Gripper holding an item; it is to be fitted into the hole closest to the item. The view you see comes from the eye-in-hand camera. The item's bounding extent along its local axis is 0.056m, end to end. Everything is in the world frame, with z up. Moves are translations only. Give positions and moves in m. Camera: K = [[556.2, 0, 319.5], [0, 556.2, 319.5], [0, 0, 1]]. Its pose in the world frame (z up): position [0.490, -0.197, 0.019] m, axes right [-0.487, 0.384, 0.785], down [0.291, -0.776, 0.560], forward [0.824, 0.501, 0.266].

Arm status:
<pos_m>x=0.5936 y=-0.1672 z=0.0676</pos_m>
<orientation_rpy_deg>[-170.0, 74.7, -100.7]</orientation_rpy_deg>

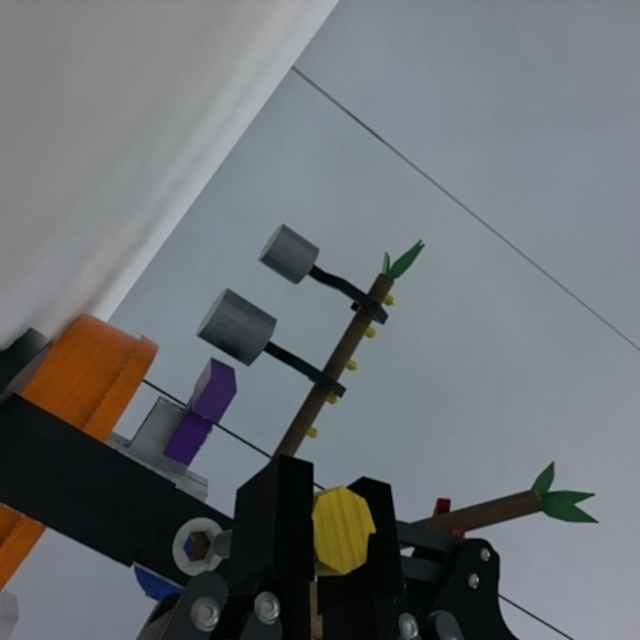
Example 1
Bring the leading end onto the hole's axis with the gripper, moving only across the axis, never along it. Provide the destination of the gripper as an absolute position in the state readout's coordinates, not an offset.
x=0.5936 y=-0.1689 z=0.0649
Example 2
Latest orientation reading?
[-170.0, 74.7, -100.7]
